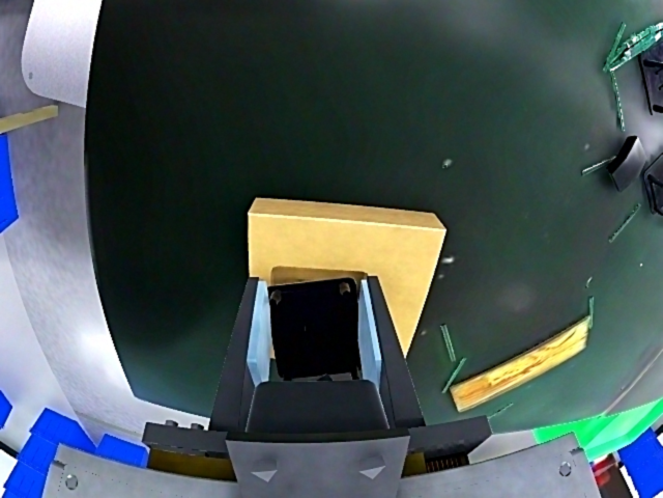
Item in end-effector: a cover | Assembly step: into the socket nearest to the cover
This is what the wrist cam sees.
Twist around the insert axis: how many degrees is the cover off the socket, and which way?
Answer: 11°, counterclockwise
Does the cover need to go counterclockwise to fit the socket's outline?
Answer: No
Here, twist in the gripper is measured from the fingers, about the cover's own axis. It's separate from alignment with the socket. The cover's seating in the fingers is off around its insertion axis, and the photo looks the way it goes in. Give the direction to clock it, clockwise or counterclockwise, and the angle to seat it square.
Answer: clockwise, 6°
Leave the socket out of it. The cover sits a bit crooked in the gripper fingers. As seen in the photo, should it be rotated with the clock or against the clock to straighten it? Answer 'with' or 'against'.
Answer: with
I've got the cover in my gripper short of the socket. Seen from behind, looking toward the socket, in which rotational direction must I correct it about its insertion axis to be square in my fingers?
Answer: Clockwise
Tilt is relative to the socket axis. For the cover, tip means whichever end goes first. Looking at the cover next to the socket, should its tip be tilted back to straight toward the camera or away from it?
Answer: Its tip should be tilted back toward the camera.
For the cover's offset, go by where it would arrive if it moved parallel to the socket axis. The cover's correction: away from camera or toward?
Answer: Toward the camera.
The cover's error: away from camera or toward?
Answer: Away from the camera.
